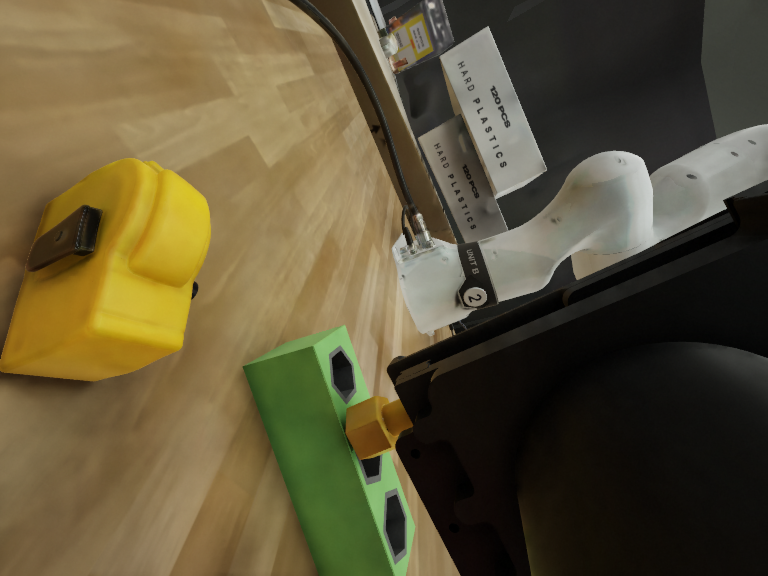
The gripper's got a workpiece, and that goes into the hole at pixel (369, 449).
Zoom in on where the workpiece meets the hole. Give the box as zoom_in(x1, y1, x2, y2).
zoom_in(270, 370, 410, 510)
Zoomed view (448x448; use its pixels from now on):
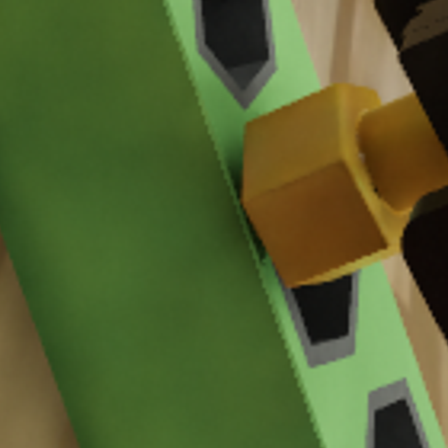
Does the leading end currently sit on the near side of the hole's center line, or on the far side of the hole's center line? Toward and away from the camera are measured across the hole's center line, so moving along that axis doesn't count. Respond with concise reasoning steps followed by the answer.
Leading end at [285, 202], hole at [319, 254]
Gap along the axis ≈ 4.3 mm
Pushed straight in, it lands at [262, 207]
Its miss has a component of 50.8 px to the near side
Scale that way ≈ 2.56 px/mm
Offset = 50.8 / 2.56 = 19.8 mm
Answer: near side
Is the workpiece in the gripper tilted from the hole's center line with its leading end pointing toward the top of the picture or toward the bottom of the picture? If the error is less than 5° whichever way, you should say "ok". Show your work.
Leading end at [285, 202]
20 mm back along its center line: [393, 157]
If it were straight, that would be at [400, 179]
The difference has a component of 22.5 px toward the top of the picture
At about 6.85 px/mm, that's 22.5 / 6.85 = 3.3 mm
Its tail end leans asin(3.3 / 20) = 9° that way, so its leading end points toward the bottom of the picture
Answer: down
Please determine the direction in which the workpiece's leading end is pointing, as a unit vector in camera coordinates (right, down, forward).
[-0.86, 0.45, 0.23]
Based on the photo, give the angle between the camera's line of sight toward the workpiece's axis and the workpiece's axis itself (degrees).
64
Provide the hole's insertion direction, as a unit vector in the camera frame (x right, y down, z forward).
[-0.91, 0.30, 0.28]
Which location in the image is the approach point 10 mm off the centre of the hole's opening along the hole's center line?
[372, 244]
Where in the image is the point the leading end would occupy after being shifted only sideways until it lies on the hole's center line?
[341, 250]
